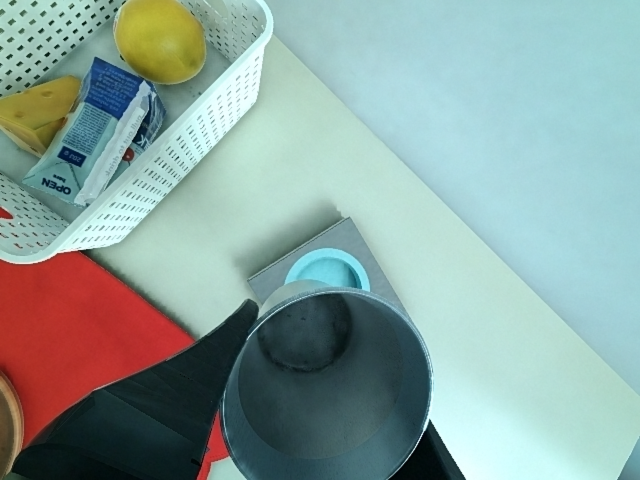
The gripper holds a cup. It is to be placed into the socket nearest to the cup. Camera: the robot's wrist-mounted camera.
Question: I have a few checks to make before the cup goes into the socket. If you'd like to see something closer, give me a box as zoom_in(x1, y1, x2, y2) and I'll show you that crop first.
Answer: zoom_in(120, 180, 410, 470)
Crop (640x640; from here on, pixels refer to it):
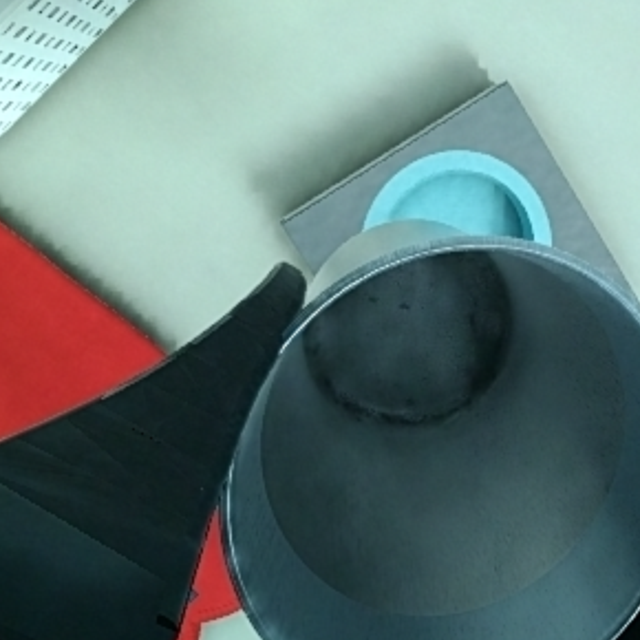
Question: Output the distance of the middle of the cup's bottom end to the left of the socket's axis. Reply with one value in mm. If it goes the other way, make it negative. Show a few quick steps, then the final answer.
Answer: Leading end at (408, 322), socket at (459, 249)
Gap along the axis ≈ 75.3 mm
Pushed straight in, it lands at (379, 272)
Its miss has a component of 79.6 px to the left
Scale that way ≈ 2.41 px/mm
Offset = 79.6 / 2.41 = 33.0 mm
Answer: 33.0
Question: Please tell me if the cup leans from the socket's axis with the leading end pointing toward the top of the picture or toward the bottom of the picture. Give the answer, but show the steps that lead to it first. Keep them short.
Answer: Leading end at (408, 322)
50 mm back along its center line: (441, 400)
If it were straight, that would be at (447, 387)
The difference has a component of 12.1 px toward the bottom of the picture
At about 4.96 px/mm, that's 12.1 / 4.96 = 2.4 mm
Its rear end leans asin(2.4 / 50) = 3° that way, so its leading end points toward the top of the picture
Answer: up
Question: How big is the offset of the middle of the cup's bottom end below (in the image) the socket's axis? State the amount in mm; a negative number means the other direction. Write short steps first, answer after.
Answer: Leading end at (408, 322), socket at (459, 249)
Gap along the axis ≈ 75.3 mm
Pushed straight in, it lands at (379, 272)
Its miss has a component of 20.3 px toward the bottom of the picture
Scale that way ≈ 2.46 px/mm
Offset = 20.3 / 2.46 = 8.3 mm
Answer: 8.3
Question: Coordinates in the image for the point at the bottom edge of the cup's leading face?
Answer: (408, 422)
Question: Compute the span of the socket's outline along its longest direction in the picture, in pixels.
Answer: 161
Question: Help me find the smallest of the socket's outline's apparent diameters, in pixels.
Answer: 153
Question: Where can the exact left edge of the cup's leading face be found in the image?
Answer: (305, 327)
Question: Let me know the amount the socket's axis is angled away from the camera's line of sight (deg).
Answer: 16
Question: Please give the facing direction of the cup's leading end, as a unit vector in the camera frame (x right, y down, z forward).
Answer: [-0.18, -0.02, 0.98]
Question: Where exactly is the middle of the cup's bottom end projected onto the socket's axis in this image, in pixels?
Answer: (519, 287)
